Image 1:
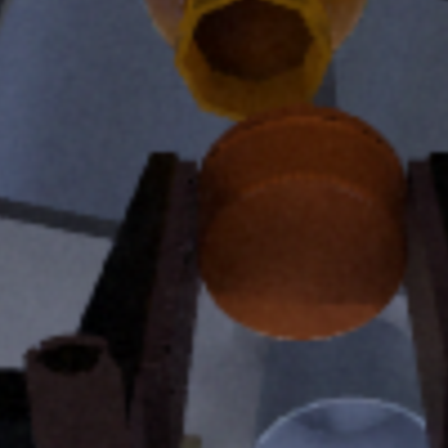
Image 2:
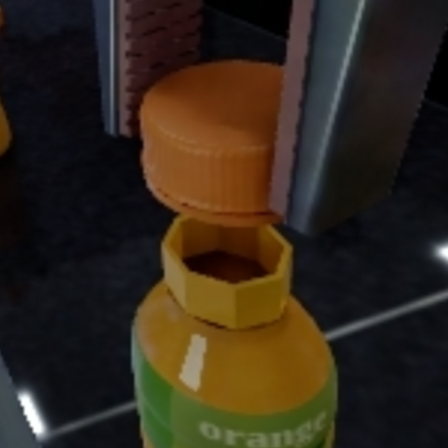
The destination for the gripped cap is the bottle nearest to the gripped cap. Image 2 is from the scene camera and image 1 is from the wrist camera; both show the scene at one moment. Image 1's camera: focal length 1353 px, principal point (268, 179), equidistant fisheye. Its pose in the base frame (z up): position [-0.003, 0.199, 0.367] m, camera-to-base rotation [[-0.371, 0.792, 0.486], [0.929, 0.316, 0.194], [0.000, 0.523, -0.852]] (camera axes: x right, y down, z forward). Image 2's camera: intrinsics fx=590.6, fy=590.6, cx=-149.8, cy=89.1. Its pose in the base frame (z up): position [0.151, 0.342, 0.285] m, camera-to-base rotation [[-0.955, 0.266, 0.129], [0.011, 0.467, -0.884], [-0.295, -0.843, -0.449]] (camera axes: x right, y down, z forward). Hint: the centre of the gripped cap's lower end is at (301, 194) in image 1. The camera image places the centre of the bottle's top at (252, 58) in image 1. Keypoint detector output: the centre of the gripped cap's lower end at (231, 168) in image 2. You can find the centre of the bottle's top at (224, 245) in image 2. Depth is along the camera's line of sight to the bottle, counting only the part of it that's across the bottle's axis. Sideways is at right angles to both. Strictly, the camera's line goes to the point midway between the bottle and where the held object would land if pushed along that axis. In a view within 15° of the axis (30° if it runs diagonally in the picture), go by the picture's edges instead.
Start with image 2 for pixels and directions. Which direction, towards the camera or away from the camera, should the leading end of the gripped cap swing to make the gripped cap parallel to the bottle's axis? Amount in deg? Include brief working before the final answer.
Leading end at (231, 168)
10 mm back along its center line: (228, 130)
If it were straight, that would be at (230, 129)
The difference has a component of 1.3 px towards the camera
At about 2.98 px/mm, that's 1.3 / 2.98 = 0.4 mm
Its rear end leans asin(0.4 / 10) = 2° that way, so its leading end points away from the camera
=> 2° towards
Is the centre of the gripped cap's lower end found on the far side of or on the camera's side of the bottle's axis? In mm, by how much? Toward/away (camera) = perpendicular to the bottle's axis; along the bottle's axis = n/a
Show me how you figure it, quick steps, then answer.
Image 2: leading end at (231, 168), bottle at (224, 245)
Image 1: leading end at (301, 194), bottle at (252, 58)
Let g be the gap along the axis, d the offset away from image 2's camera, and s the offset to the right in image 2
s ≈ 1.4 mm
In image 2 it looks 15.4 mm out along the axis: 0.71 g + 0.71 d = 15.4
In image 1 it looks 20.3 mm out along the axis: 0.45 g - 0.67 d - 0.59 s = 20.3
Solving: g = 31.8 mm, d = -10.1 mm
=> 10.1 mm to the camera's side
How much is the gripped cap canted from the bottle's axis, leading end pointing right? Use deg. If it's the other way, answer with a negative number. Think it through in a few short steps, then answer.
Leading end at (231, 168)
10 mm back along its center line: (228, 130)
If it were straight, that would be at (230, 129)
The difference has a component of 2.4 px left
At about 6.05 px/mm, that's 2.4 / 6.05 = 0.4 mm
Its rear end leans asin(0.4 / 10) = 2° that way, so its leading end points right
=> +2
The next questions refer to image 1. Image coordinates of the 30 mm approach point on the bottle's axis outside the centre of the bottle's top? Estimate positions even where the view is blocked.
(250, 147)
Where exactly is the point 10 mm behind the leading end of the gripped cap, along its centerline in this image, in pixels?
(302, 234)
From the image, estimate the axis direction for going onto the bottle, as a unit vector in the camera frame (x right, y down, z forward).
[0.00, -0.52, 0.85]
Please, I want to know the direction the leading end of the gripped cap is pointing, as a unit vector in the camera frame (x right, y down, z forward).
[0.00, -0.57, 0.82]
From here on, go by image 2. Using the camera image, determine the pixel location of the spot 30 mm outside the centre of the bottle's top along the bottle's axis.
(222, 146)
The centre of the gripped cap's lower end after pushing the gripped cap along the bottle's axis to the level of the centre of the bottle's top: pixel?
(231, 278)
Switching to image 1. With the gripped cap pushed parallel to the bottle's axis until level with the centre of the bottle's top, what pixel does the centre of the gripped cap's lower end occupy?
(297, 95)
